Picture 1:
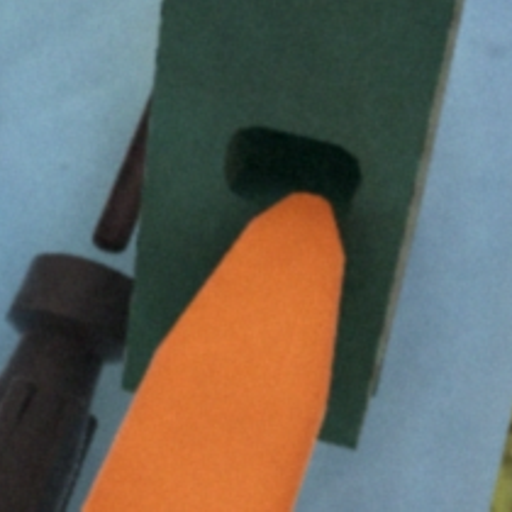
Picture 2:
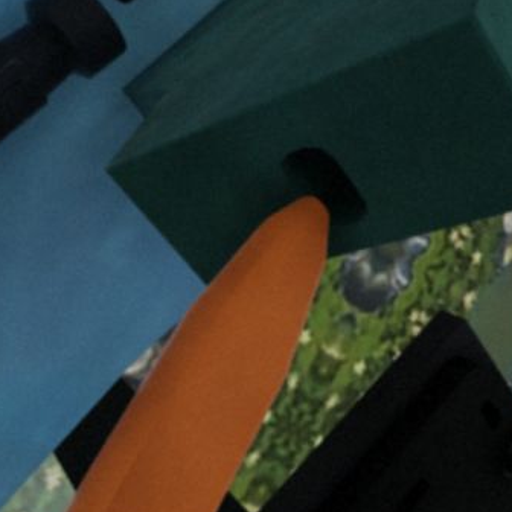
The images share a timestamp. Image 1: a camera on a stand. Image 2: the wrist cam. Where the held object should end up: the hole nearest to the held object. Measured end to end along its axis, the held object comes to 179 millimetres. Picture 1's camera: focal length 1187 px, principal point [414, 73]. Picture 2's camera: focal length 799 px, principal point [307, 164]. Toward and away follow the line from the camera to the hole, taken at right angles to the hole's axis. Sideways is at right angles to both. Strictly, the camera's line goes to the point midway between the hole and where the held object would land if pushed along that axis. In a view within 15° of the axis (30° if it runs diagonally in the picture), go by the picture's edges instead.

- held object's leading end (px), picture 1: [309, 211]
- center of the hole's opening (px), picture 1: [292, 173]
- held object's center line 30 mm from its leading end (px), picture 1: [234, 397]
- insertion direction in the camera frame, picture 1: [0.15, -0.41, 0.90]
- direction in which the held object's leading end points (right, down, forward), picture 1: [0.16, -0.49, 0.86]
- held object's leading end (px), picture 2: [313, 208]
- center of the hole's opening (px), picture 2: [324, 188]
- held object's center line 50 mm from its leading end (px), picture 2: [157, 483]
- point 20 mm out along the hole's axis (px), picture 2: [282, 277]
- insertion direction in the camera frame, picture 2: [0.32, -0.62, 0.72]
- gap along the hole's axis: 1 mm
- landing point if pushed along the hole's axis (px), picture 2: [314, 206]
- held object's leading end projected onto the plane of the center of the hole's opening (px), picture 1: [310, 208]
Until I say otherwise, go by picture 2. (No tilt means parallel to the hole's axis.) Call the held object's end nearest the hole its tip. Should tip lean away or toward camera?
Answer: away
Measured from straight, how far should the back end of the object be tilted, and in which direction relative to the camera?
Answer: 4.5°, toward the camera
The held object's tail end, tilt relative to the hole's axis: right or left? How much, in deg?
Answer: left, 3.2°
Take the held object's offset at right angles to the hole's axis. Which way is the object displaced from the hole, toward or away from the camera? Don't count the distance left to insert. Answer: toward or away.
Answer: away
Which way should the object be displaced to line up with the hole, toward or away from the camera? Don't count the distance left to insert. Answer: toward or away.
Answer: toward
